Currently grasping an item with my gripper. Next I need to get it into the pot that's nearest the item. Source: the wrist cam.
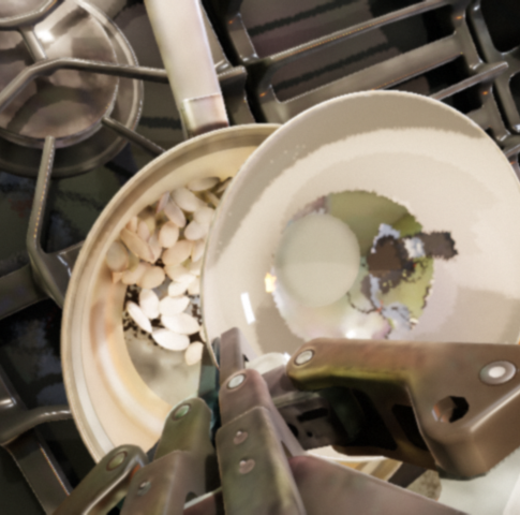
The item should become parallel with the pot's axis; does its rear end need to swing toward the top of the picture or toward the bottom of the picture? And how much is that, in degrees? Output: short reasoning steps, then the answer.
Leading end at [317, 260]
50 mm back along its center line: [374, 280]
If it were straight, that would be at [383, 259]
The difference has a component of 22.2 px toward the bottom of the picture
At about 2.93 px/mm, that's 22.2 / 2.93 = 7.6 mm
Its rear end leans asin(7.6 / 50) = 9° that way, so its leading end points toward the top of the picture
=> Up, 9°

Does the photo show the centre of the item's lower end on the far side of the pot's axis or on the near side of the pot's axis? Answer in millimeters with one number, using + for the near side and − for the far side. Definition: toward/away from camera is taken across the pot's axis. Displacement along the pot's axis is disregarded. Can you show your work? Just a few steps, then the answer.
Leading end at [317, 260], pot at [285, 329]
Gap along the axis ≈ 6.3 mm
Pushed straight in, it lands at [310, 260]
Its miss has a component of 16.5 px to the far side
Scale that way ≈ 2.05 px/mm
Offset = 16.5 / 2.05 = 8.0 mm
=> -8.0

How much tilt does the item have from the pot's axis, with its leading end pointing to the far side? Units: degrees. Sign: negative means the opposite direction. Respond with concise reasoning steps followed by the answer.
If it were straight, the item would be seen about 27° from end-on
It's seen about 24° from end-on
Its rear end leans 27 - 24 = 3° to the near side, so its leading end points to the far side
=> 3

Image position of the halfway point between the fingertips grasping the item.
[234, 356]

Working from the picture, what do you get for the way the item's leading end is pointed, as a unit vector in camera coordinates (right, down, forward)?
[-0.31, -0.13, 0.94]

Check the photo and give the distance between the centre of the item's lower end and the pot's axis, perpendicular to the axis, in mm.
32.5 mm
